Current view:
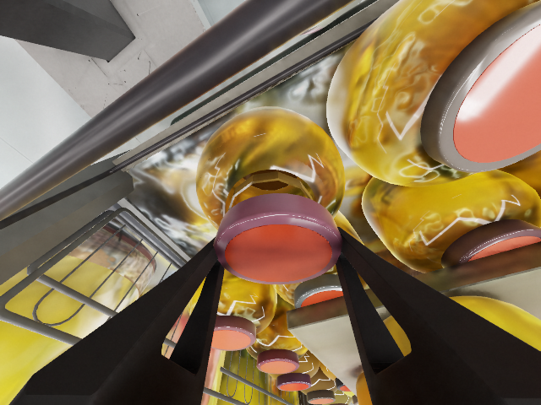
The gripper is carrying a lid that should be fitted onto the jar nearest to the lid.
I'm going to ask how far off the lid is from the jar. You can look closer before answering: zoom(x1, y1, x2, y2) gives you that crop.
zoom(200, 130, 380, 310)
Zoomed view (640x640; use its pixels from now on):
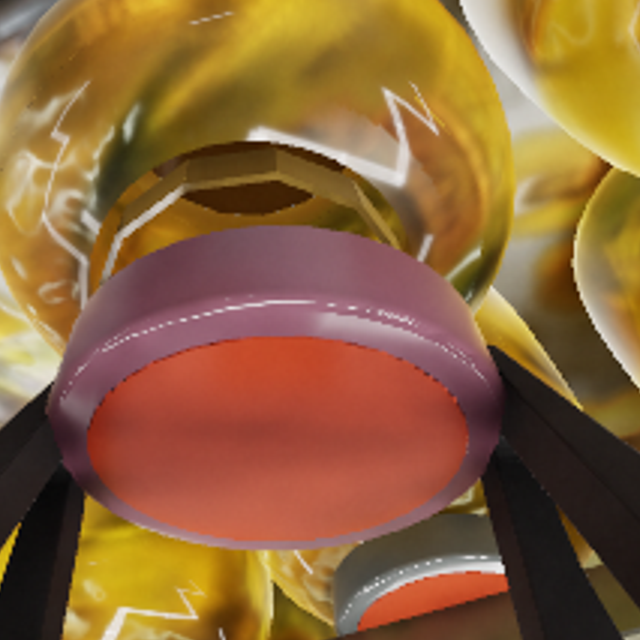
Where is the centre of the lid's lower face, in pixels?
(273, 383)
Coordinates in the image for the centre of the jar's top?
(254, 317)
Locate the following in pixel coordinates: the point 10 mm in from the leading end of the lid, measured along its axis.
(275, 432)
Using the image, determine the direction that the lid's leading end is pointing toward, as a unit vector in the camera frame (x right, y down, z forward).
[0.00, -0.66, 0.75]
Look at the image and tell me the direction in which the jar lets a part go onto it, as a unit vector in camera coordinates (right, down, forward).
[-0.01, -0.53, 0.85]
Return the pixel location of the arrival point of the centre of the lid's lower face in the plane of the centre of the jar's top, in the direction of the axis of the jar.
(270, 329)
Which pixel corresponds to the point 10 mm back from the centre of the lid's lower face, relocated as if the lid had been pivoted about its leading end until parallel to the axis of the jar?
(276, 426)
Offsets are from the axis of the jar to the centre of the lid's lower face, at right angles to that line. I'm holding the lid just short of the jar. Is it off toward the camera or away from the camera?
It's off away from the camera.
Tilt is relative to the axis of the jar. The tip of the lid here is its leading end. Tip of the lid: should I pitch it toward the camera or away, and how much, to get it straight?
Away, 10°
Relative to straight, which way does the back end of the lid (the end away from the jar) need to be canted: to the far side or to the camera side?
Camera side
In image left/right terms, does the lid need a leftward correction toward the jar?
Yes
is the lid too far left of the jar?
no
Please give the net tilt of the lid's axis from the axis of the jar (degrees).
10
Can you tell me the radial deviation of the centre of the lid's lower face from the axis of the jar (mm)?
4
